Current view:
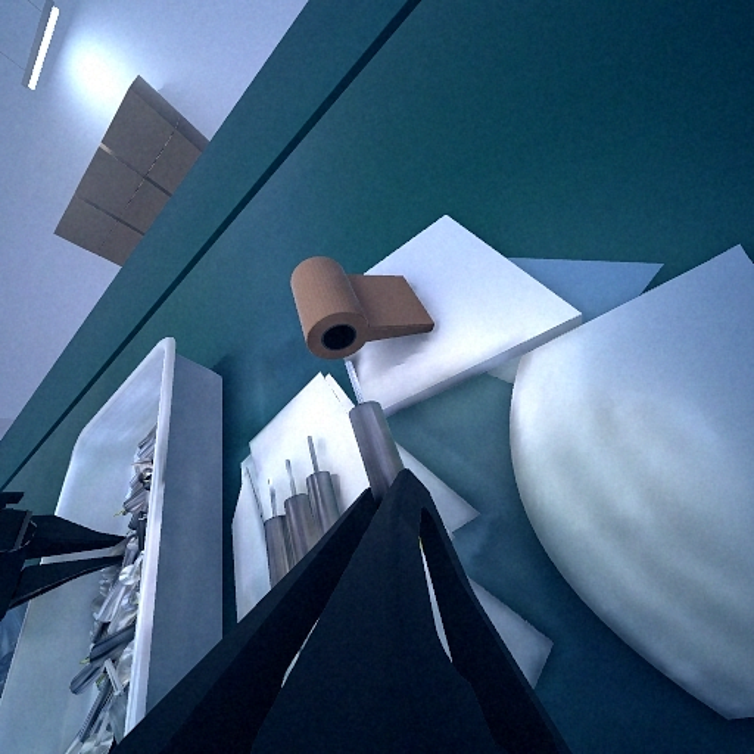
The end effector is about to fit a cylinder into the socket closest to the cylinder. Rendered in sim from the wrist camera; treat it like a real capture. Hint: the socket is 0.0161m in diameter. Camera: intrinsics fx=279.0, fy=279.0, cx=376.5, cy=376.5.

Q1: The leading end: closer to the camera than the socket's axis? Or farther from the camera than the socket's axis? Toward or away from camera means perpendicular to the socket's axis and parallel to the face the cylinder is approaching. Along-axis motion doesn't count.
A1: farther
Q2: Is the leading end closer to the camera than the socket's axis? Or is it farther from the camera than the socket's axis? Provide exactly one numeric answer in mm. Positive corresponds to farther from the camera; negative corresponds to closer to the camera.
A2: 2
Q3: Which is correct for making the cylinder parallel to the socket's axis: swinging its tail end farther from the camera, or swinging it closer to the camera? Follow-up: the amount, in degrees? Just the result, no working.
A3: closer, 2°
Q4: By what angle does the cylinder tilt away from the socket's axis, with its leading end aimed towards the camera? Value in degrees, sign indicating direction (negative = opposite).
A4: 2
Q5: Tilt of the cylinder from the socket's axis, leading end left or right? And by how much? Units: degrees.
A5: right, 1°
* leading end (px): (348, 362)
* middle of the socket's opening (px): (339, 337)
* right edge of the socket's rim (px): (354, 332)
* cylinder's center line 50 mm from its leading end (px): (382, 461)
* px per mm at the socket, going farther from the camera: 1.4
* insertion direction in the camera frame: [-0.33, -0.77, 0.55]
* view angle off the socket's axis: 46°
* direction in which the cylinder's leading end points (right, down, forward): [-0.32, -0.79, 0.52]
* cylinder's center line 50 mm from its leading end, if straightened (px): (383, 459)
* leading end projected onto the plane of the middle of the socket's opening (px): (340, 340)
